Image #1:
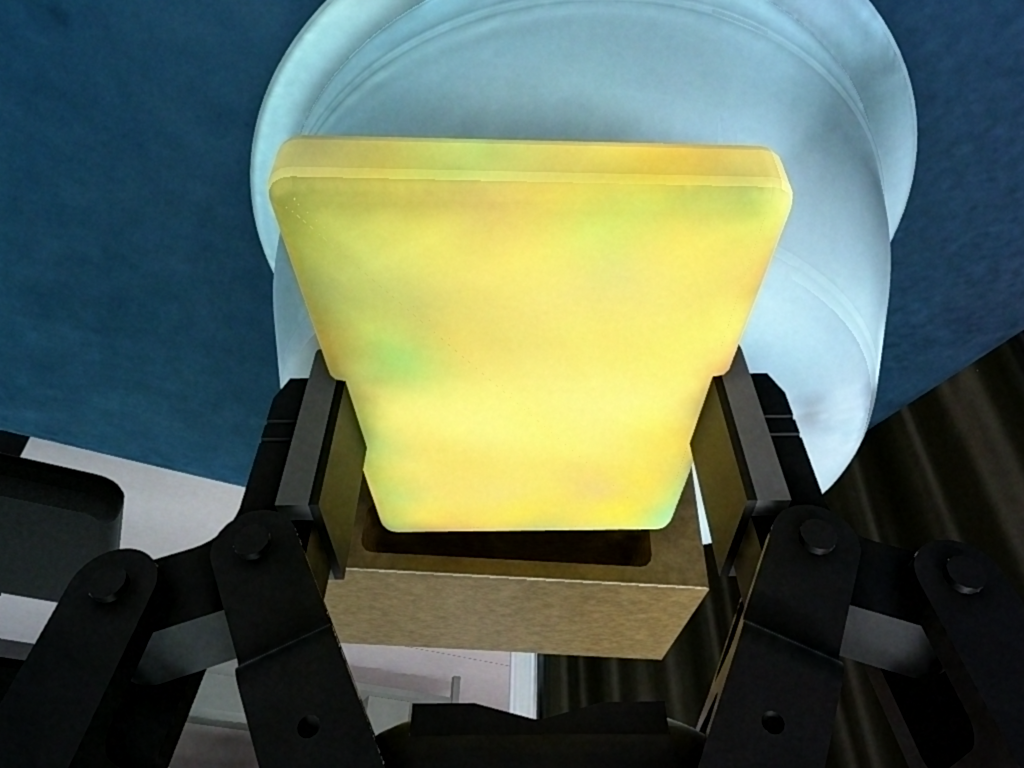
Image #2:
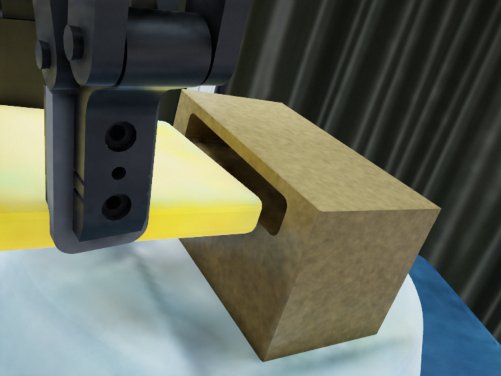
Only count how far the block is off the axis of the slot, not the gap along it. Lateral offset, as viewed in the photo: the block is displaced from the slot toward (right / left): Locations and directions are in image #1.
Right
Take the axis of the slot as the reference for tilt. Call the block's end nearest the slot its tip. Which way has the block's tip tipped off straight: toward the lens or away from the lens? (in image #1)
Away from the lens, by 2.0°.
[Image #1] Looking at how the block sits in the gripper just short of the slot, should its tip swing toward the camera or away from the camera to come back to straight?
Its tip should swing 2.0° toward the camera.
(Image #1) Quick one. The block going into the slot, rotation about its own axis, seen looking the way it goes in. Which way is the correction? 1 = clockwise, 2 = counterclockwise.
1
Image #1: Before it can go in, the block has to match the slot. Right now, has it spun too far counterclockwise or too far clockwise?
counterclockwise
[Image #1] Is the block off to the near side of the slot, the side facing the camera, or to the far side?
far
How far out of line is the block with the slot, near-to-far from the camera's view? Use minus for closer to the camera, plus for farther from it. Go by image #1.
+4 mm
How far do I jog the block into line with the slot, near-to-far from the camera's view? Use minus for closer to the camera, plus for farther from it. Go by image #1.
-4 mm
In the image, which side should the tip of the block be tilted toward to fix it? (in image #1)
Left
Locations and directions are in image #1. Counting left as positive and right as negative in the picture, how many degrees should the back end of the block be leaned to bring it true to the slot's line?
-3.2°
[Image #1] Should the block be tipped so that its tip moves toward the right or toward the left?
Its tip should move toward the left.
